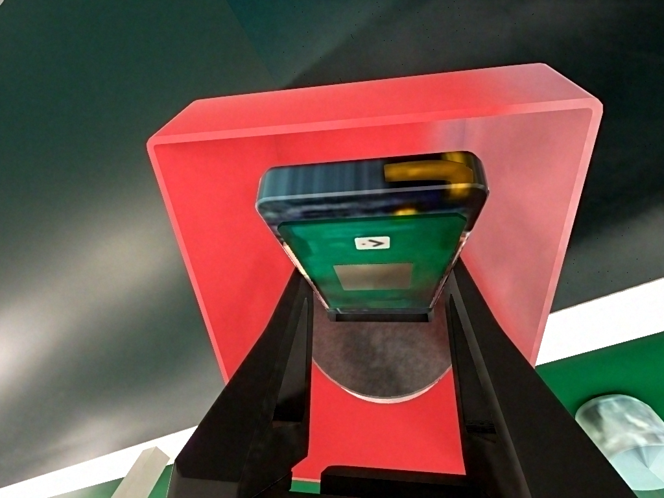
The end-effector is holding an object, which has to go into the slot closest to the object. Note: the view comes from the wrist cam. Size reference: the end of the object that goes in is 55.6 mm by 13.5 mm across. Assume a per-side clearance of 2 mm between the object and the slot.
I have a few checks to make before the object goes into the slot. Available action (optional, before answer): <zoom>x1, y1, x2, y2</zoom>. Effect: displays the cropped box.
<zoom>230, 100, 540, 410</zoom>
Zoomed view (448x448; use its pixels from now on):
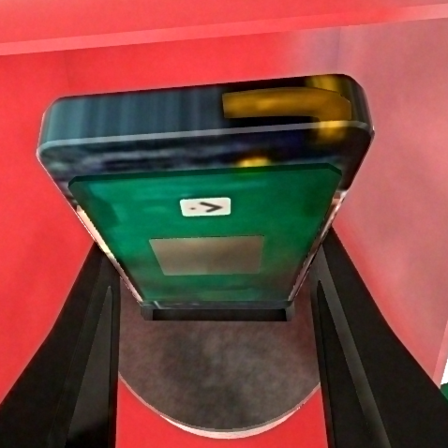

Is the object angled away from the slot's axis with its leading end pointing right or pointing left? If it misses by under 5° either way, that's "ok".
ok

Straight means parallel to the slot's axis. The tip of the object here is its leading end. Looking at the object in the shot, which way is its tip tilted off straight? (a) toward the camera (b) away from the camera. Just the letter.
b

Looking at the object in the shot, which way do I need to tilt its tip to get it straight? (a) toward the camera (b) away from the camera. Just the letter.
a

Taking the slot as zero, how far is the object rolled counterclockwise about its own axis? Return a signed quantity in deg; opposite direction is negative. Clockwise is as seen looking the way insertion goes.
0.3

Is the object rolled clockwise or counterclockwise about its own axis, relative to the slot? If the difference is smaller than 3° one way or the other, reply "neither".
neither
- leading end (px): (214, 295)
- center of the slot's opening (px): (215, 299)
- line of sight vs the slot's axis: 18.8°
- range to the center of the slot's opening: 18.0 cm
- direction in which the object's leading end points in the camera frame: [0.16, 0.43, 0.89]
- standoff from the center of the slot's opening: 6.0 mm
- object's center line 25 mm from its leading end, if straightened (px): (210, 270)
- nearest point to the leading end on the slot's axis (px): (214, 294)
